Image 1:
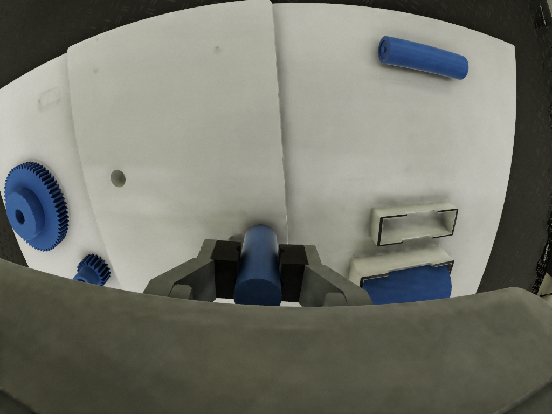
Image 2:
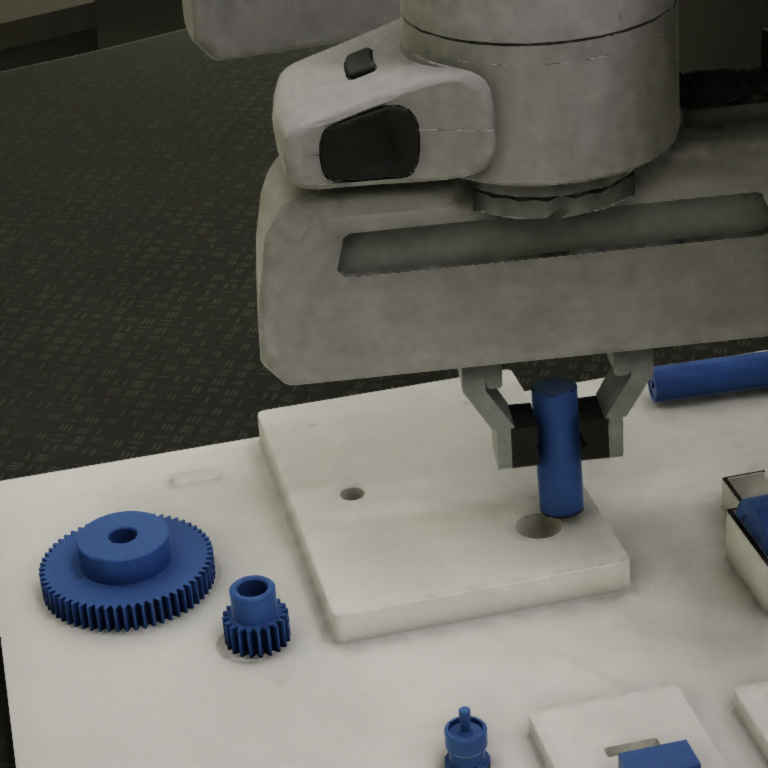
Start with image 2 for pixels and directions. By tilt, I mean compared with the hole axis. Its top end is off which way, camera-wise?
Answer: Away from the camera.
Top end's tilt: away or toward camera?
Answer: away
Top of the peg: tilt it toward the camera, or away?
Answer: Toward
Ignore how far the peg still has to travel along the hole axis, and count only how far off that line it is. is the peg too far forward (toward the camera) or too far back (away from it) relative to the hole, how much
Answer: too far back, 8 mm
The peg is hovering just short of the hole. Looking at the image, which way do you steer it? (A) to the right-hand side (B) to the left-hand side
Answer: B
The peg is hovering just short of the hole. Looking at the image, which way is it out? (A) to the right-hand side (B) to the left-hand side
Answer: A
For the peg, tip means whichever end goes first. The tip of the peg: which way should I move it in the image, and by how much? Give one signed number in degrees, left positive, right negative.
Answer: 2°
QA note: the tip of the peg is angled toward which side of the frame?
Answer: Right
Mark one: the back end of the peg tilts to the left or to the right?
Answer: left
